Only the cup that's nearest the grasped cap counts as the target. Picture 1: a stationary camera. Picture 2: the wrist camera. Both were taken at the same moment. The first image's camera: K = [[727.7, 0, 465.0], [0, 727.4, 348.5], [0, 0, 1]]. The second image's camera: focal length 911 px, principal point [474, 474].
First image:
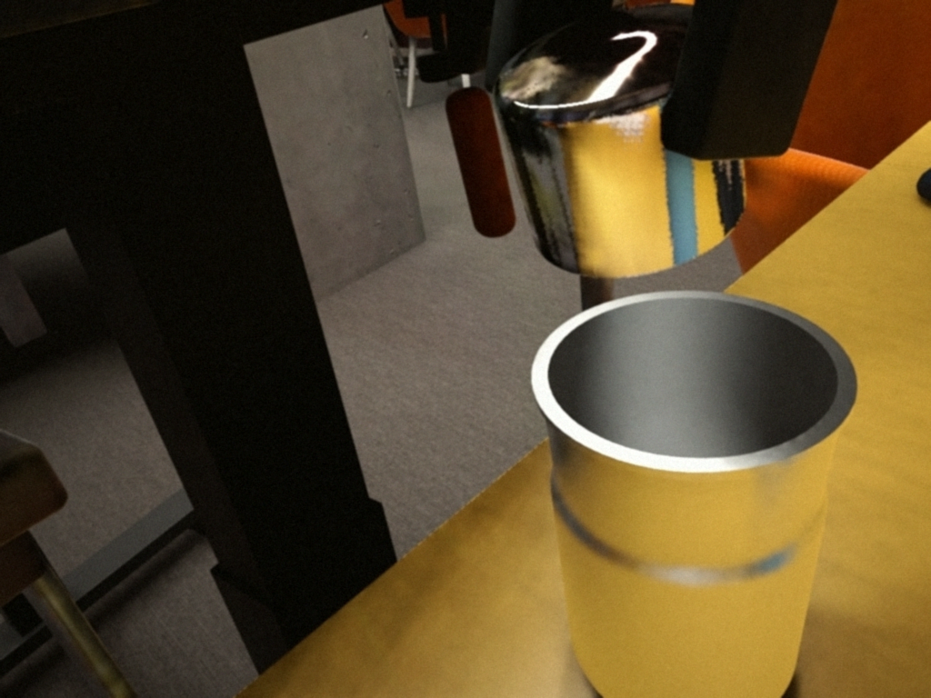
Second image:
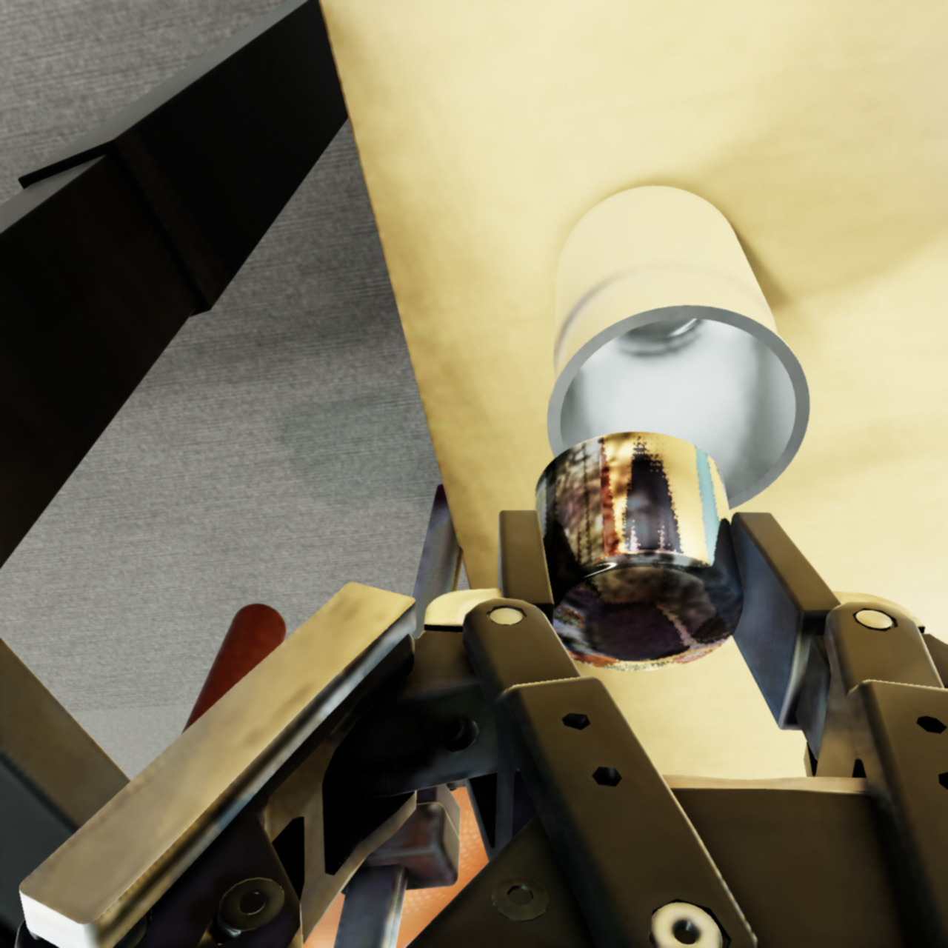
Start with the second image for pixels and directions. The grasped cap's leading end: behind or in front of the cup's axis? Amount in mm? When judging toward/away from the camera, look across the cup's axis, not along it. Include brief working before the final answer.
The second image: leading end at [628, 493], cup at [675, 420]
The first image: leading end at [635, 215], cup at [684, 369]
Let g be the gap along the axis, d the offset away from the second image's camera, and s the offset to the right in the second image
s ≈ -12.0 mm
In the second image it looks 12.7 mm out along the axis: 0.55 g + 0.83 d + 0.04 s = 12.7
In the first image it looks 27.7 mm out along the axis: 0.82 g - 0.51 d - 0.27 s = 27.7
Solving: g = 28.1 mm, d = -2.8 mm
So: 2.8 mm in front
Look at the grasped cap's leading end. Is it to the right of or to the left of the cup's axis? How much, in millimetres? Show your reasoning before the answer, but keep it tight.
Leading end at [628, 493], cup at [675, 420]
Gap along the axis ≈ 28.1 mm
Pushed straight in, it lands at [620, 418]
Its miss has a component of 54.1 px to the left
Scale that way ≈ 4.52 px/mm
Offset = 54.1 / 4.52 = 12.0 mm
So: 12.0 mm left
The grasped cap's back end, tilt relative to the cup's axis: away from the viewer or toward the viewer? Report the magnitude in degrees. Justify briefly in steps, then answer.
Leading end at [628, 493]
30 mm back along its center line: [638, 620]
If it were straight, that would be at [638, 598]
The difference has a component of 24.5 px away from the viewer
At about 4.08 px/mm, that's 24.5 / 4.08 = 6.0 mm
Its back end leans asin(6.0 / 30) = 12° that way, so its leading end points toward the viewer
So: 12° away
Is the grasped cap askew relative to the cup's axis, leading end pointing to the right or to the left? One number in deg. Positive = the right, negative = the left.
1
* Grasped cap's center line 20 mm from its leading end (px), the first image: [617, 112]
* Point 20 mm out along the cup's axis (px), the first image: [687, 275]
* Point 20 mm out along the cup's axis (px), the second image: [685, 472]
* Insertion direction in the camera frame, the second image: [0.07, -0.59, 0.80]
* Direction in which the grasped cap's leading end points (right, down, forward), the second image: [0.05, -0.74, 0.67]
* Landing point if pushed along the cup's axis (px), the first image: [637, 345]
